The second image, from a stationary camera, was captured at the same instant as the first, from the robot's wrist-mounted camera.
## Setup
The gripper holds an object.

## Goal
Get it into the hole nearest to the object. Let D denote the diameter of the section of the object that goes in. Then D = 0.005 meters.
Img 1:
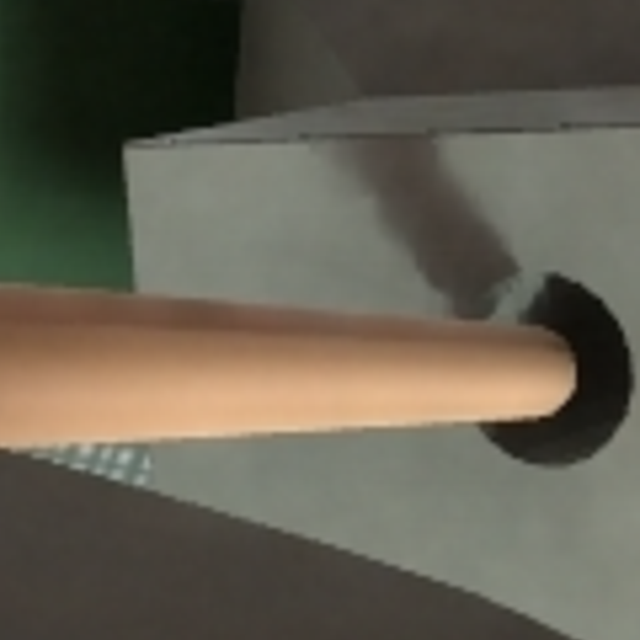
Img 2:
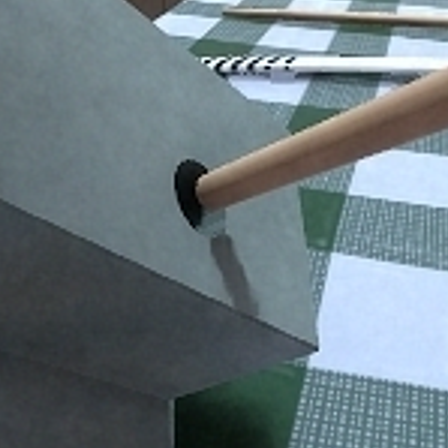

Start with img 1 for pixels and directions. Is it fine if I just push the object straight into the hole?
Not yet. Tilt the object's rear end 6.4° toward the bottom of the picture and 9.5° to the far side, pivoting on its leading end. Then slide it straight in.
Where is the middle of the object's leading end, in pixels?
[540, 371]
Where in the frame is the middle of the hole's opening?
[543, 369]
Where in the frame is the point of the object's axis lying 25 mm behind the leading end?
[334, 369]
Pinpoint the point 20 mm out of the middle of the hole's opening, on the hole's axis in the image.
[335, 437]
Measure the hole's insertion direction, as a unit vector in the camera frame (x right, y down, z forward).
[0.54, -0.14, 0.83]
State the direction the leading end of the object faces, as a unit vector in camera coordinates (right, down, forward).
[0.44, 0.02, 0.90]
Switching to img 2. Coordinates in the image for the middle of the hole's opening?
[201, 197]
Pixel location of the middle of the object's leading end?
[204, 194]
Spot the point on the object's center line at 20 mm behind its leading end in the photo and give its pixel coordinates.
[340, 140]
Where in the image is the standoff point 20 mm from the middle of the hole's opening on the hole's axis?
[346, 130]
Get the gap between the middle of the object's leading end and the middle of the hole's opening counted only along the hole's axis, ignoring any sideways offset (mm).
0.8 mm
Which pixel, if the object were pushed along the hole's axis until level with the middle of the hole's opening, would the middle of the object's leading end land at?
[199, 197]
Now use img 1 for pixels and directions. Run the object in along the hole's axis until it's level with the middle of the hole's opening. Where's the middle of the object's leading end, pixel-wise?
[548, 369]
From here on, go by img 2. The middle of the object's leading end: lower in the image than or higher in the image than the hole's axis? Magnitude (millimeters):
Higher, 0.1 mm
